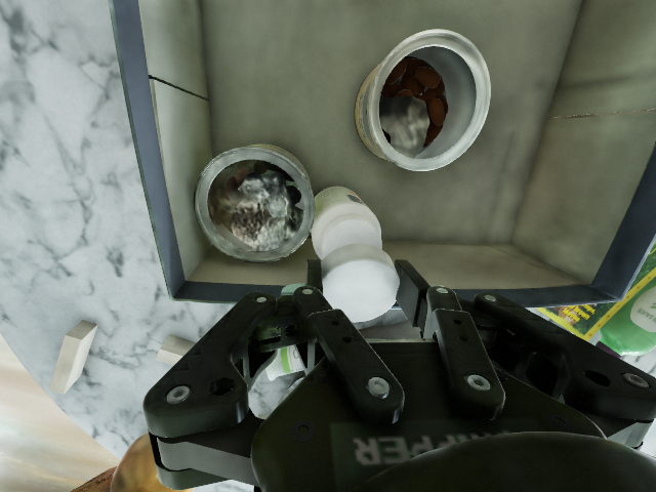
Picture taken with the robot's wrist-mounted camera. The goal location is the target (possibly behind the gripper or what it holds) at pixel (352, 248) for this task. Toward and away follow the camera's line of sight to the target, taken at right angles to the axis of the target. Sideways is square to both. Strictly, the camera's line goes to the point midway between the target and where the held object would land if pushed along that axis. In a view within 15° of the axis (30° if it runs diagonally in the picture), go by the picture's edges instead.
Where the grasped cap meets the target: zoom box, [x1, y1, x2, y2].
[280, 160, 450, 330]
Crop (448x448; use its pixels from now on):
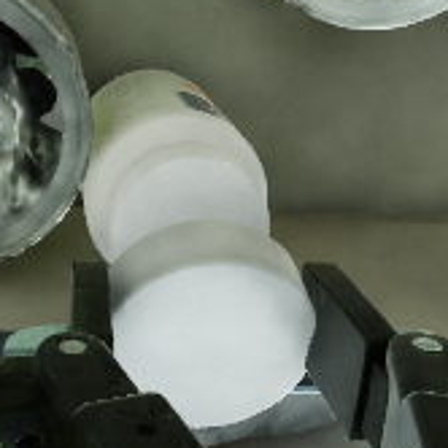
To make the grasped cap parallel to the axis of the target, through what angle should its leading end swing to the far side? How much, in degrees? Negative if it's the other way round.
+10
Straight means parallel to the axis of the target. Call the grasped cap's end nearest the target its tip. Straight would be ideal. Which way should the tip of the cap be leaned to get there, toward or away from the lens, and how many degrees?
Away from the lens, 10°
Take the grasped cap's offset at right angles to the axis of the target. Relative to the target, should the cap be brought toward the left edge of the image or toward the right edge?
It should be brought toward the right edge.
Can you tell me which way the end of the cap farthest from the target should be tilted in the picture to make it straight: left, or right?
Right
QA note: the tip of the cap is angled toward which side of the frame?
Right
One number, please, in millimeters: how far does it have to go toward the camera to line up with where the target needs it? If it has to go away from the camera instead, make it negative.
+6.1 mm
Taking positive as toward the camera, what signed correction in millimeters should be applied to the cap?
+6.1 mm
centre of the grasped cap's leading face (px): [198, 305]
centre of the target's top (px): [190, 233]
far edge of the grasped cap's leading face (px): [230, 374]
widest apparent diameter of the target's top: 162 px
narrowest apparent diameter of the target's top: 145 px
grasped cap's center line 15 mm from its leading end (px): [208, 350]
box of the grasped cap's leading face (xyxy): [95, 218, 300, 381]
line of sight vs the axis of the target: 24°
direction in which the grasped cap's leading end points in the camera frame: [-0.06, -0.54, 0.84]
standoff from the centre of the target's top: 24.5 mm
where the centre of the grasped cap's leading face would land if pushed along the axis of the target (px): [180, 261]
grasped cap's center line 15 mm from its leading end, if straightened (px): [211, 338]
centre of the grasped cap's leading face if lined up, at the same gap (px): [209, 274]
